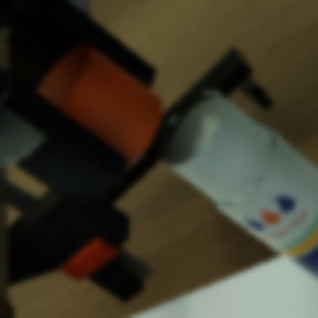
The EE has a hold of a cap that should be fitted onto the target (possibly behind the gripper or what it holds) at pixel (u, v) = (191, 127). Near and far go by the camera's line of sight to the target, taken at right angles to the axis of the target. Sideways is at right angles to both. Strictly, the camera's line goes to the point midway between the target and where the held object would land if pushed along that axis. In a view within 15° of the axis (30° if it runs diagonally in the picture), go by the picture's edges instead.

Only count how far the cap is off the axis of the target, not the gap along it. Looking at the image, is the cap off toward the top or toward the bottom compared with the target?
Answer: It's off toward the bottom of the image.
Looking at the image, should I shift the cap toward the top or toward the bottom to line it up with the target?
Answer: Shift it toward the top of the image.
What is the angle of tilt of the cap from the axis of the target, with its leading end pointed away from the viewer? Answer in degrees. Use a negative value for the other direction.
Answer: -2
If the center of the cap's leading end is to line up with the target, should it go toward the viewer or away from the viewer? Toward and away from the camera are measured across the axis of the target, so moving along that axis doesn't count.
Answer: Toward
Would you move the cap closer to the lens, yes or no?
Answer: Yes
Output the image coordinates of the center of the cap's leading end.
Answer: [129, 137]
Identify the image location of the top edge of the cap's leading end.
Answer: [159, 96]
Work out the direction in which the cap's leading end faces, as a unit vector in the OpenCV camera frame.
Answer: [0.73, 0.47, 0.50]
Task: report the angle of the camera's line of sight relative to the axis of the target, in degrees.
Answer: 61°
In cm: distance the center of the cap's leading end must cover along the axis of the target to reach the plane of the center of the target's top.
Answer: 1.03 cm
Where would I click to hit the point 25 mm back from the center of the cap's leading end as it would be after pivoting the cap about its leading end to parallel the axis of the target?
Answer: [57, 86]
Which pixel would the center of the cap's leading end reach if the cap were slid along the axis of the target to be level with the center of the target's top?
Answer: [156, 156]
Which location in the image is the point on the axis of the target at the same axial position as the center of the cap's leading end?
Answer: [164, 106]
